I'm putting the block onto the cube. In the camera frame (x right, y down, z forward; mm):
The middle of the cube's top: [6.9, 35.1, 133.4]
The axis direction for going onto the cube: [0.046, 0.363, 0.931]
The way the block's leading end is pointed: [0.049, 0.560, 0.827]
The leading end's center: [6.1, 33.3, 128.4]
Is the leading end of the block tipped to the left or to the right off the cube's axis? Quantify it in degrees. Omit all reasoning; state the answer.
0 degrees
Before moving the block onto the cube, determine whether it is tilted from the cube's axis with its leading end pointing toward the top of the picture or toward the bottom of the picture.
Down
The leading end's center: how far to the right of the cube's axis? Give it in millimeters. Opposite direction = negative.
-0.5
